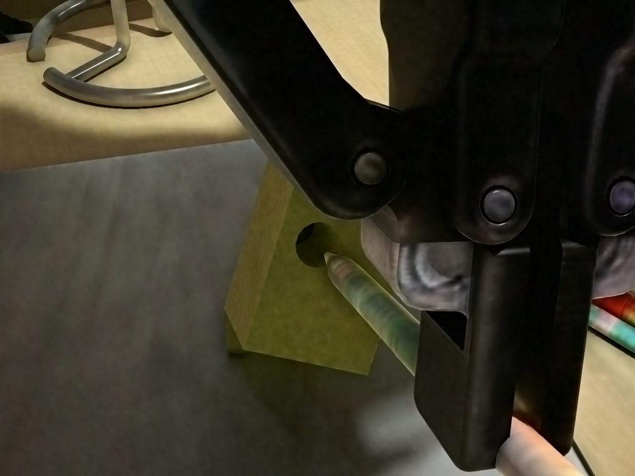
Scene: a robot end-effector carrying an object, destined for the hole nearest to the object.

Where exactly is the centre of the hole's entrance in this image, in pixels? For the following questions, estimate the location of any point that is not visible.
(318, 245)
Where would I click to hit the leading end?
(326, 254)
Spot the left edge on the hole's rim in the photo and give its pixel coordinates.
(295, 246)
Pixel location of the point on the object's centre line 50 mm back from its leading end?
(385, 315)
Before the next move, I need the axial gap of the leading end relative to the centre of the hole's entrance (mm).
0.1 mm
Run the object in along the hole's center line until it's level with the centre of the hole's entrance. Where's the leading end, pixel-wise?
(326, 254)
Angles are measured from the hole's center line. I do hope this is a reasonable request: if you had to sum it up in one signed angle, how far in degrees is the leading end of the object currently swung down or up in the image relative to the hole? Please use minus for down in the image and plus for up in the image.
+3°
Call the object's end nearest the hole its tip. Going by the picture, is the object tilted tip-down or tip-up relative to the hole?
tip-up
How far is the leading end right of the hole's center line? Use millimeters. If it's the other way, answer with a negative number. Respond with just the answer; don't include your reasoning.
2.3
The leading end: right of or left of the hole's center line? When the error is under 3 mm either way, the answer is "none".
none
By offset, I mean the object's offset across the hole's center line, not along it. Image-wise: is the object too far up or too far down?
Too far down
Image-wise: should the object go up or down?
Up
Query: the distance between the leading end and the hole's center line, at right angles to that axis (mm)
3.7 mm
